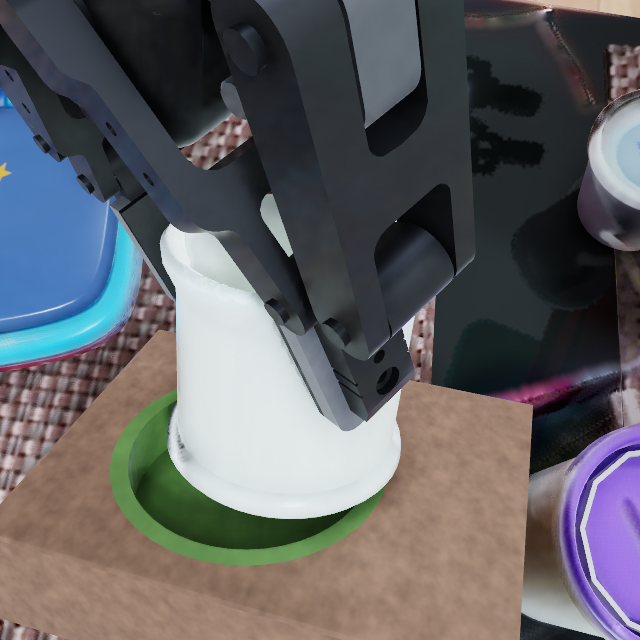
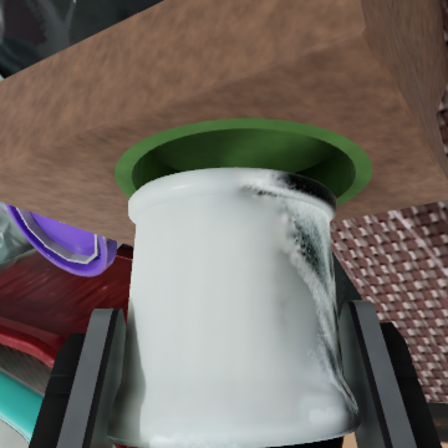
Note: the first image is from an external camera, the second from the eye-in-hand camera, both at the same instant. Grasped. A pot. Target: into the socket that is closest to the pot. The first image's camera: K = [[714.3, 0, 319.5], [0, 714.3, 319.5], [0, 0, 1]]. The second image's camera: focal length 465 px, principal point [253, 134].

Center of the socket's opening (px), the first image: [251, 453]
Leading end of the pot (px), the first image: [284, 438]
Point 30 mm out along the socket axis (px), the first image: [250, 366]
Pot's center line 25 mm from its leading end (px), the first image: [290, 364]
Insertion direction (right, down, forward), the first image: [-0.04, 0.85, 0.53]
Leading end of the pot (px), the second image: [233, 203]
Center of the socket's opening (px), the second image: [244, 183]
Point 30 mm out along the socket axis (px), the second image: [245, 284]
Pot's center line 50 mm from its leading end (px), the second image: [233, 380]
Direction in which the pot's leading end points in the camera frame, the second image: [-0.02, -0.90, 0.43]
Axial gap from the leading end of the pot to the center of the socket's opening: 0.0027 m
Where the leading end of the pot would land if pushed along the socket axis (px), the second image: [233, 195]
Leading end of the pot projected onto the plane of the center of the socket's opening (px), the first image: [284, 446]
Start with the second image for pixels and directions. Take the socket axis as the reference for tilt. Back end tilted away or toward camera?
away
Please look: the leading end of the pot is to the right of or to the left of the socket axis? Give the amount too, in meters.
Left, 0.0034 m
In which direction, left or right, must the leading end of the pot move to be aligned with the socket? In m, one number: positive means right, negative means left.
0.0034
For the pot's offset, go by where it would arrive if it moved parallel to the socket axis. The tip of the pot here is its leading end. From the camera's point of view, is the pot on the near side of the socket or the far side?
The far side.
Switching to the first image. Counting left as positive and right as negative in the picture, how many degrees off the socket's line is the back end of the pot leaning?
-3°
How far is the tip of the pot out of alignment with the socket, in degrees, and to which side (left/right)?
3 degrees, left
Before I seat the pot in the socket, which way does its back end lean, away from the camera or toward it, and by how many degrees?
Away from the camera, by 2 degrees.
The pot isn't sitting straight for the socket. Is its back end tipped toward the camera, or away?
Away
